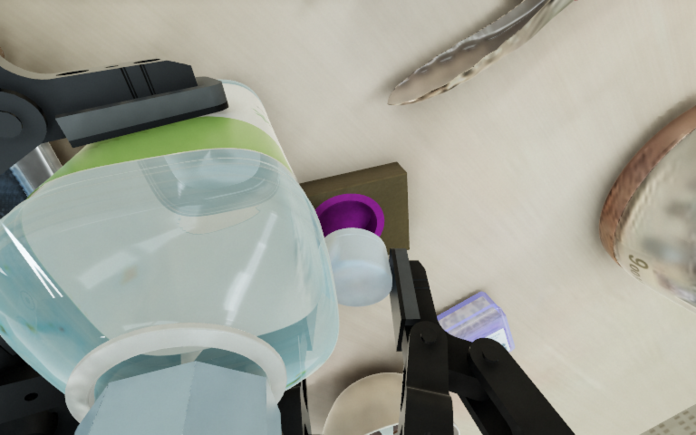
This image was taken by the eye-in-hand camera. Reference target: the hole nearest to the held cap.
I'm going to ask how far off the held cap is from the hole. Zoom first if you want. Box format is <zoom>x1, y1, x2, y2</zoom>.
<zoom>270, 150, 420, 300</zoom>
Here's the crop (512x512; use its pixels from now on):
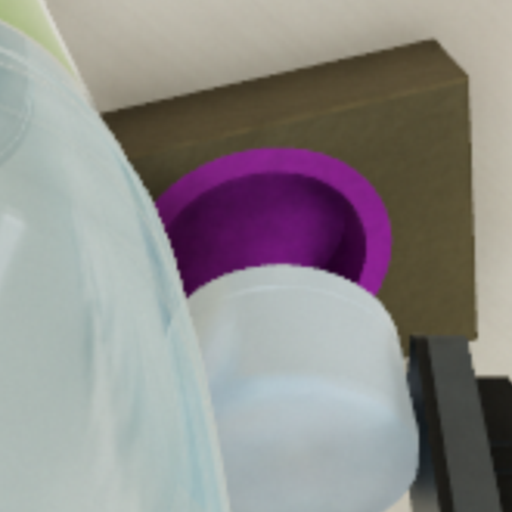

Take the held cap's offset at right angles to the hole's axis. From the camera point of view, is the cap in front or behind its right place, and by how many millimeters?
In front, 6.5 mm

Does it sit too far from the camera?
No.

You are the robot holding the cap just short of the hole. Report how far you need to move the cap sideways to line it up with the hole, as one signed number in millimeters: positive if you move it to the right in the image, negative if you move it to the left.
+1.7 mm

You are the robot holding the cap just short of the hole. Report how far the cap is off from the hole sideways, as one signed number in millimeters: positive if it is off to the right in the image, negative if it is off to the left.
-1.7 mm

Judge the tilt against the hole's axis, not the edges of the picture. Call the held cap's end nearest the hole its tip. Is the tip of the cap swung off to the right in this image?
Yes.

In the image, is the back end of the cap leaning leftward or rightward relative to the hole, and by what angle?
Leftward, 15°
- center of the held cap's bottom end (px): (282, 349)
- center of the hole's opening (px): (261, 265)
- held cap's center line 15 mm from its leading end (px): (281, 435)
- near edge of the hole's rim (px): (228, 178)
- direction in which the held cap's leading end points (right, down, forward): [0.02, -0.65, 0.76]
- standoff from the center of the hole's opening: 28.8 mm
